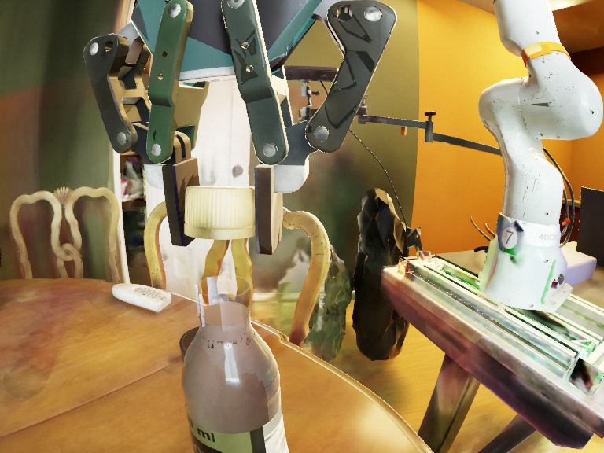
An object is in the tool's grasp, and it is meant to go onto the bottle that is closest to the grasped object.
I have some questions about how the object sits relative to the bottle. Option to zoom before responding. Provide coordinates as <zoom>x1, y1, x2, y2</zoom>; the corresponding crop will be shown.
<zoom>110, 160, 310, 360</zoom>
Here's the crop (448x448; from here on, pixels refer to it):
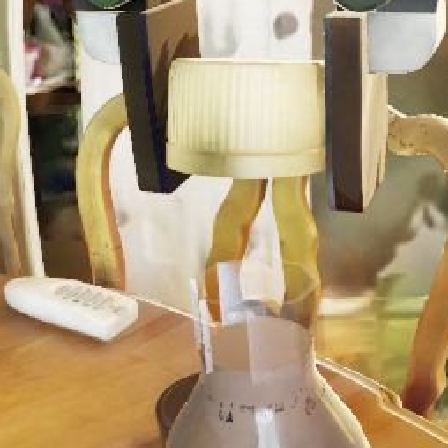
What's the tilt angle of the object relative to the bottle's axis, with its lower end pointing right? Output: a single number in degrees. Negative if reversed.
-1
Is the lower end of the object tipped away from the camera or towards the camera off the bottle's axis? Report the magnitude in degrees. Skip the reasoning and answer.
towards, 4°
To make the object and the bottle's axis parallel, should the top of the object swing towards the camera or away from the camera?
towards
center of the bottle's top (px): [255, 280]
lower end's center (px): [249, 162]
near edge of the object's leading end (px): [250, 179]
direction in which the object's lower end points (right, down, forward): [-0.04, 0.99, 0.15]
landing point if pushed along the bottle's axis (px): [254, 280]
